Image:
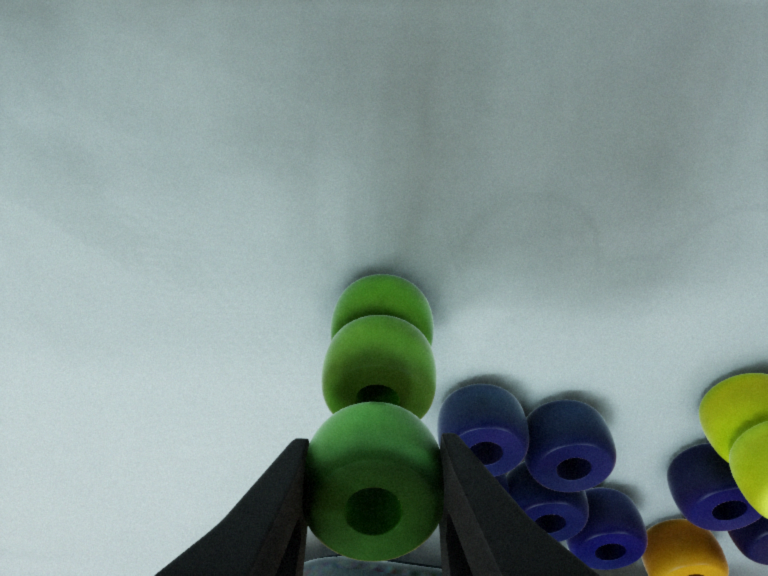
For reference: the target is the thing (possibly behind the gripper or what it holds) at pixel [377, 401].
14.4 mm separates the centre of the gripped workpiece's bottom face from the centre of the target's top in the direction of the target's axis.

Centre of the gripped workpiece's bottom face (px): [373, 450]
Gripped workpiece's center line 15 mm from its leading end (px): [373, 498]
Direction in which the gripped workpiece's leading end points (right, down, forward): [-0.02, -0.32, 0.95]
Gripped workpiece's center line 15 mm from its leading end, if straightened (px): [369, 513]
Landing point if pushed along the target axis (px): [376, 402]
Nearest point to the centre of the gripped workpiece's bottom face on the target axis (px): [374, 450]
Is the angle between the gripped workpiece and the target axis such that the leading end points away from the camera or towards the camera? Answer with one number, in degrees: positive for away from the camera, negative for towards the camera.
15
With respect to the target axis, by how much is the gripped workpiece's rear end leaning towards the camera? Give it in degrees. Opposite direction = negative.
15
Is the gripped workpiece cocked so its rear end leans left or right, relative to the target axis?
Right
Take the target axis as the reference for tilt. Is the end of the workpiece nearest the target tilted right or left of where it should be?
left
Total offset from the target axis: 0 mm
